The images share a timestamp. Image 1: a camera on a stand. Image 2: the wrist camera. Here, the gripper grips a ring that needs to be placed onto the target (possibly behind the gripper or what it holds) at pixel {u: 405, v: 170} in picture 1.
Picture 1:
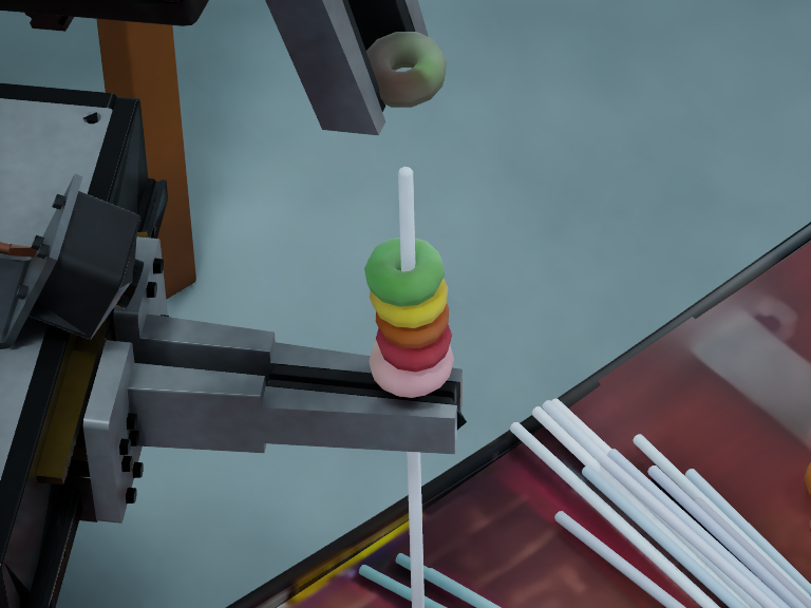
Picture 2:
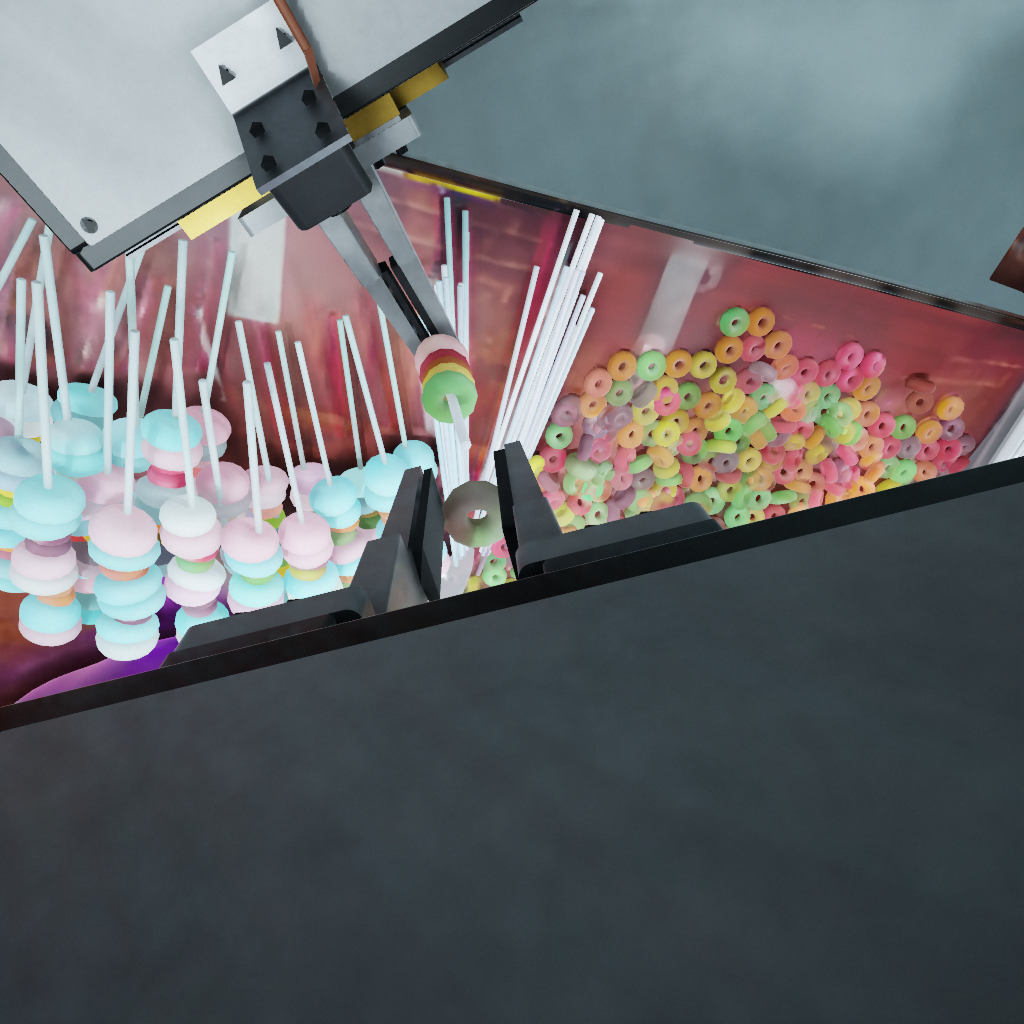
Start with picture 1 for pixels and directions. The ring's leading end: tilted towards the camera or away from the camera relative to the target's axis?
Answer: away
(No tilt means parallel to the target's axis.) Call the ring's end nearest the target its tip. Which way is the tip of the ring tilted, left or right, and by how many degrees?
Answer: Right, 5 degrees
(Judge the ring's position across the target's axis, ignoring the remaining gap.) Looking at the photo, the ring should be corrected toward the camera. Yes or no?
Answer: No
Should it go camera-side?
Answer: No.
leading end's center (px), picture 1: (405, 81)
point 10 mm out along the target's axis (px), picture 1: (405, 137)
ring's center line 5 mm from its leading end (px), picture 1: (403, 65)
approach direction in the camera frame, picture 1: [0.01, 0.69, 0.73]
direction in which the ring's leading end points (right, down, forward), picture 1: [0.10, 0.63, 0.77]
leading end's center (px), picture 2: (476, 506)
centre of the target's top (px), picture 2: (466, 445)
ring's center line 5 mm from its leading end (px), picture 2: (477, 516)
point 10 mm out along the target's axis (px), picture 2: (472, 463)
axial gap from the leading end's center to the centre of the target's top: 28.5 mm
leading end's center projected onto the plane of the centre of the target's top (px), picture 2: (460, 451)
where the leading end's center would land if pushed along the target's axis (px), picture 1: (407, 178)
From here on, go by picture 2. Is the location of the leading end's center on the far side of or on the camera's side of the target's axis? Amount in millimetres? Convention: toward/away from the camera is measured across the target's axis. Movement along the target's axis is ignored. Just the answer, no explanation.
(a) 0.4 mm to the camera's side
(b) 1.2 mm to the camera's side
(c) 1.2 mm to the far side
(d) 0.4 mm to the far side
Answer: c
